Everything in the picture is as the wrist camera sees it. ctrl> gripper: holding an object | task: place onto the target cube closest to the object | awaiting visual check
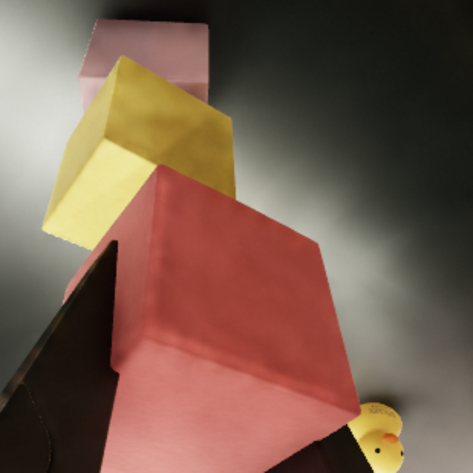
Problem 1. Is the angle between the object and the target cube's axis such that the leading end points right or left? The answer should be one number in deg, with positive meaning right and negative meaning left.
0
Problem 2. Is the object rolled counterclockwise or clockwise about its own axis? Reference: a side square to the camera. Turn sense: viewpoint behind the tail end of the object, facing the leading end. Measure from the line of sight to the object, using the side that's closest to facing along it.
clockwise
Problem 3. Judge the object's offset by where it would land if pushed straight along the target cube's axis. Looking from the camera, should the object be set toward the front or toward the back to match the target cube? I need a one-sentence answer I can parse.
It should be set toward the back.
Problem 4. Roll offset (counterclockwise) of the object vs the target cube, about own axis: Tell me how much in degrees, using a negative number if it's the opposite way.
1
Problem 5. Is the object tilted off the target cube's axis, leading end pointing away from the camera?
yes
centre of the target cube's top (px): (137, 219)
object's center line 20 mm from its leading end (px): (189, 350)
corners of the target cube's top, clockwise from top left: (103, 137), (239, 205), (162, 280), (38, 231)
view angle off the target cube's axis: 47°
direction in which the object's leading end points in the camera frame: [-0.03, -0.65, 0.76]
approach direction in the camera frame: [-0.02, -0.71, 0.71]
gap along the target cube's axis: 22.9 mm
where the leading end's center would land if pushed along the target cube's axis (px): (191, 183)
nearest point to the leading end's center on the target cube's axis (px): (127, 297)
